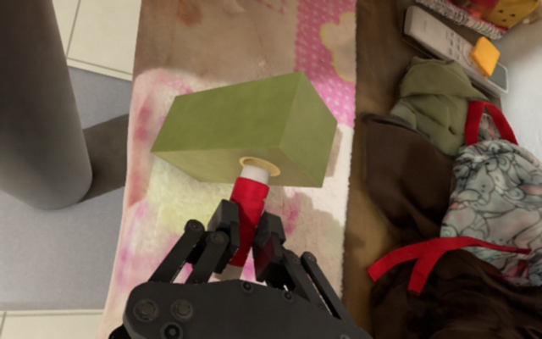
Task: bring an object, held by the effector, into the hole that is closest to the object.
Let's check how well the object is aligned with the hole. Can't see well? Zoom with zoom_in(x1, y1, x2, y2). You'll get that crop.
zoom_in(180, 130, 340, 290)
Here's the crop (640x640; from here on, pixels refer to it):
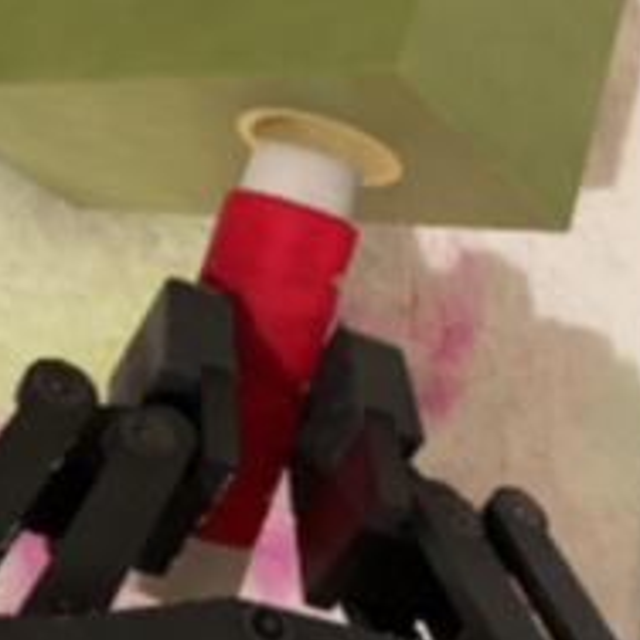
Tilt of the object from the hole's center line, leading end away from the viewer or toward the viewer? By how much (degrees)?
toward, 11°
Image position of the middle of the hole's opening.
(319, 149)
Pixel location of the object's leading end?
(309, 158)
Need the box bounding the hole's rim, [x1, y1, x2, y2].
[251, 115, 387, 179]
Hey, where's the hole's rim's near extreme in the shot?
(327, 124)
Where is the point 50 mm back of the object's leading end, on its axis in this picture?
(189, 533)
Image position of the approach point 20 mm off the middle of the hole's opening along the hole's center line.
(273, 288)
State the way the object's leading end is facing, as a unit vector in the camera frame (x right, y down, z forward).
[0.29, -0.94, 0.16]
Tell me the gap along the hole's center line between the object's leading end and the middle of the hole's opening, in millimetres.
2.2 mm
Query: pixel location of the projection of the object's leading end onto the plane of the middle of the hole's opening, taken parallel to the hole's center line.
(314, 143)
